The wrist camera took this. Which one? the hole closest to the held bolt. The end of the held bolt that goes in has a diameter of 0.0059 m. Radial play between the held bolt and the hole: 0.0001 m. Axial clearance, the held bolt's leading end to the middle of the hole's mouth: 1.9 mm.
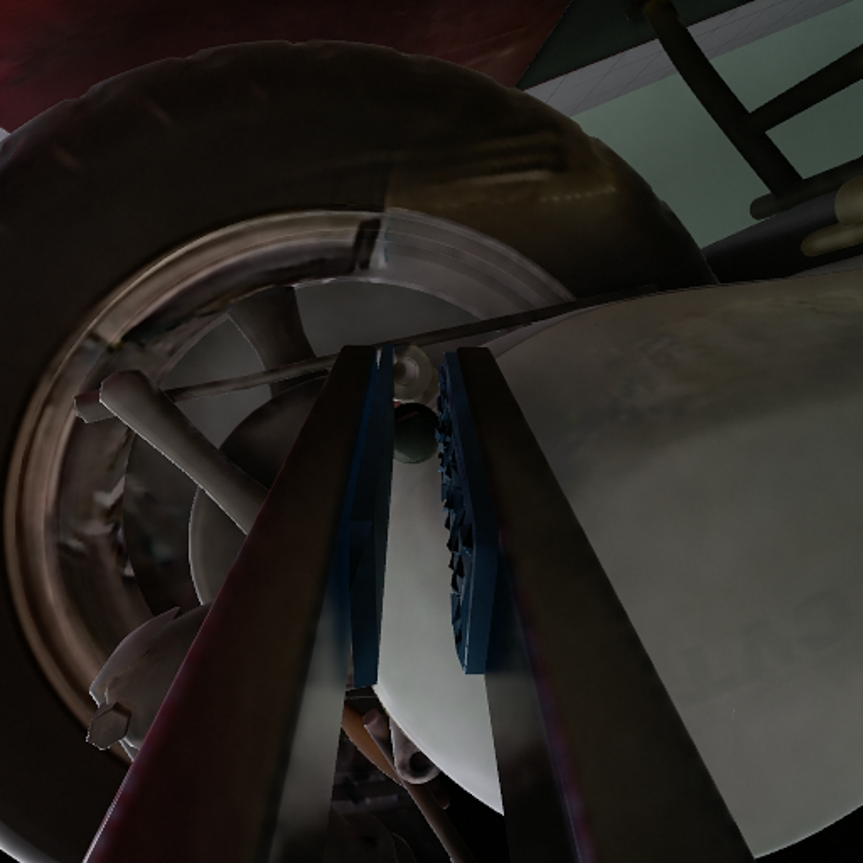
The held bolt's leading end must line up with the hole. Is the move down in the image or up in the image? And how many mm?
Up, 10.3 mm

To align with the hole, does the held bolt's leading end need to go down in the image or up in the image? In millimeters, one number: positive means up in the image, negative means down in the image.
10.3

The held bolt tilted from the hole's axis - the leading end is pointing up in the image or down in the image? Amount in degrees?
Up, 2 degrees

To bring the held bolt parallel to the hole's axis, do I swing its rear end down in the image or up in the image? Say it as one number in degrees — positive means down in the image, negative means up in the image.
-2

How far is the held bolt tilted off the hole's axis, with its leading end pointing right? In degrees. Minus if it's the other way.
1

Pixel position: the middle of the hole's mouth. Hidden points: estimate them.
[404, 371]

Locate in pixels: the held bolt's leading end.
[395, 412]

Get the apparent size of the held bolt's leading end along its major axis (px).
23 px

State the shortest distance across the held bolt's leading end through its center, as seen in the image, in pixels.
22 px

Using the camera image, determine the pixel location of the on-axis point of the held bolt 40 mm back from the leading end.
[415, 438]

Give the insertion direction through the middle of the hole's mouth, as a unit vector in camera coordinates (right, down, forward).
[-0.17, -0.13, 0.98]

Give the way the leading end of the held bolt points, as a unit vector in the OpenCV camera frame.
[-0.16, -0.16, 0.97]

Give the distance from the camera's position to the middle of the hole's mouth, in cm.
13.8 cm

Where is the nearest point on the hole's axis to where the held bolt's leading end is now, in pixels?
[405, 371]

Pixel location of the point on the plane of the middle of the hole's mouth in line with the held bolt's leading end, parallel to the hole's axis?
[395, 411]
